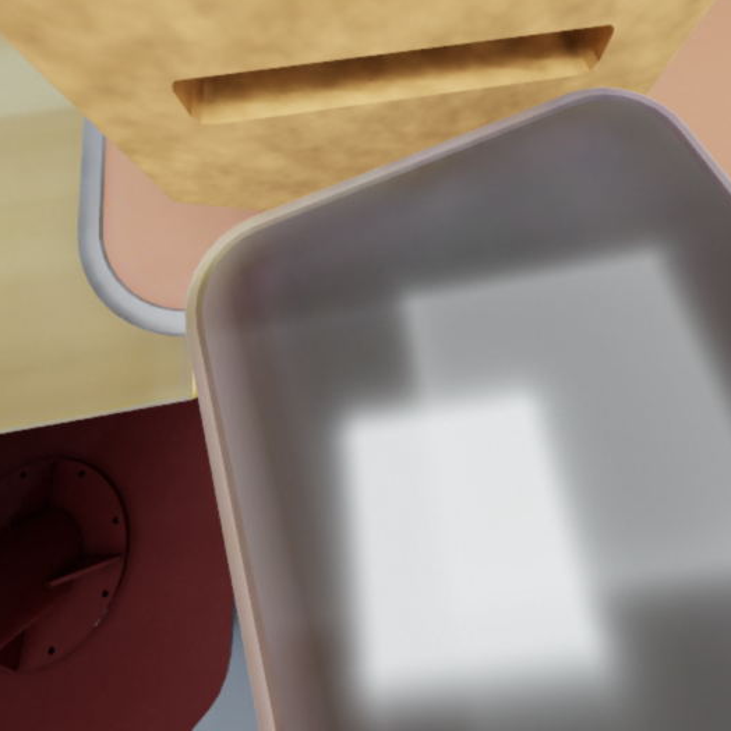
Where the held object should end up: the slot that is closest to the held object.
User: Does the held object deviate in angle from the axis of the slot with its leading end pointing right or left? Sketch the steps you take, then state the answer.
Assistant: Leading end at [415, 163]
50 mm back along its center line: [573, 498]
If it were straight, that would be at [495, 536]
The difference has a component of 88.9 px right
At about 8.65 px/mm, that's 88.9 / 8.65 = 10.3 mm
Its rear end leans asin(10.3 / 50) = 12° that way, so its leading end points left
=> left

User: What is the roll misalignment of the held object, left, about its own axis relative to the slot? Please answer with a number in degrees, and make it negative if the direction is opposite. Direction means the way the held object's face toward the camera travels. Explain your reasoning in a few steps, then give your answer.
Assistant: Across its leading end, its midline runs from [229, 237] to [589, 95]
Matched to the slot, that would run from [222, 231] to [584, 104]
So it's rolled about 5° left
=> 5

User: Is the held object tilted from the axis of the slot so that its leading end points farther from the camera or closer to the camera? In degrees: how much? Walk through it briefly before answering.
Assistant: If it were straight, the held object would be seen about 58° from end-on
It's seen about 65° from end-on
Its rear end leans 65 - 58 = 7° farther from the camera, so its leading end points closer to the camera
=> closer, 7 degrees

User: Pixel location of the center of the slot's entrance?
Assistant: [400, 77]

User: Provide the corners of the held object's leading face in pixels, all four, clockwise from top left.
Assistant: [212, 226], [601, 75], [579, 113], [243, 246]

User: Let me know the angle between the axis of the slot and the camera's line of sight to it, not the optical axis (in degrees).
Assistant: 46 degrees

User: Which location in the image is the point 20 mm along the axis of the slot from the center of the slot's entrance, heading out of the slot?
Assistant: [419, 164]

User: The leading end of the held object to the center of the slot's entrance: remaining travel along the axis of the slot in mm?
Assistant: 19.7 mm

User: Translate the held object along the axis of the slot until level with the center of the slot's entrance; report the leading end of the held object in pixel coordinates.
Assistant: [397, 77]

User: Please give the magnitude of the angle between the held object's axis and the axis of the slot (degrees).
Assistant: 13 degrees
